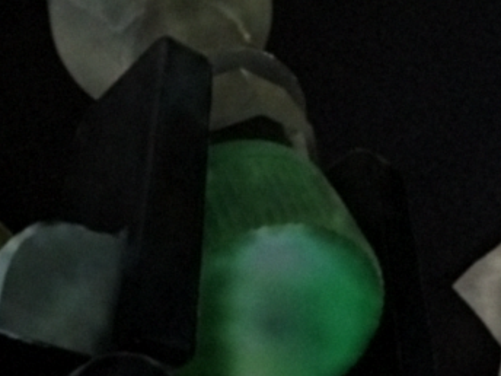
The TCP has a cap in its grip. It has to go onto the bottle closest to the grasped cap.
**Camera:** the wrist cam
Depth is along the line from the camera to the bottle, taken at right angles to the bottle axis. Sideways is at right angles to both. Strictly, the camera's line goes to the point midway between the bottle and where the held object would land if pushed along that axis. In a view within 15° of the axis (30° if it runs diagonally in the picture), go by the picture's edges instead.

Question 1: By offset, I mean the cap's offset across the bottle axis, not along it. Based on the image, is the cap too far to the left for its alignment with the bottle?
Yes
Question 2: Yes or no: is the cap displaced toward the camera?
Yes
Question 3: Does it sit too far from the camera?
No.
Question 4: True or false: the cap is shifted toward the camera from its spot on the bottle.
True
